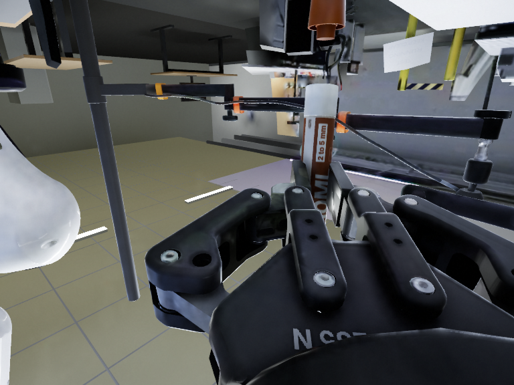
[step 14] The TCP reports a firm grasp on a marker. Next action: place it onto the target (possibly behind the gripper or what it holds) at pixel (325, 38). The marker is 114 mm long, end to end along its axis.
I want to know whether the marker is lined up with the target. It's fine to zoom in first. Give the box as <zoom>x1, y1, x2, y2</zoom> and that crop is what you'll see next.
<zoom>240, 10, 400, 170</zoom>
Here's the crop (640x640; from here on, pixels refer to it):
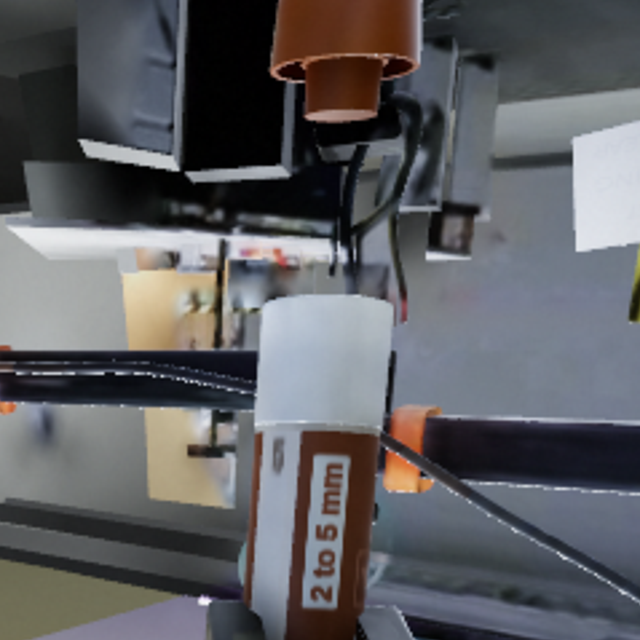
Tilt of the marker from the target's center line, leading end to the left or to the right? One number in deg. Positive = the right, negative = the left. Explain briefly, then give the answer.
Leading end at [327, 306]
30 mm back along its center line: [309, 525]
If it were straight, that would be at [312, 522]
The difference has a component of 2.9 px to the left
At about 7.0 px/mm, that's 2.9 / 7.0 = 0.4 mm
Its tail end leans asin(0.4 / 30) = 1° that way, so its leading end points to the right
Answer: +1
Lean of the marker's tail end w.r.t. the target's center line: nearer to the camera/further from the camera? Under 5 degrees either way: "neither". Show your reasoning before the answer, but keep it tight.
If it were straight, the marker would be seen about 89° from end-on
It's seen about 80° from end-on
Its tail end leans 89 - 80 = 9° nearer to the camera, so its leading end points further from the camera
Answer: Nearer
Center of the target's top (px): [340, 115]
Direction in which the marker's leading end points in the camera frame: [0.05, -0.98, -0.18]
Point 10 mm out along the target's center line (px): [334, 201]
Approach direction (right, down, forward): [0.00, -0.94, -0.34]
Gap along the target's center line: 23.0 mm
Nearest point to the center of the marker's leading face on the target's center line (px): [327, 306]
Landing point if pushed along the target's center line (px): [340, 120]
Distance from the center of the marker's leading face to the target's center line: 4.0 mm
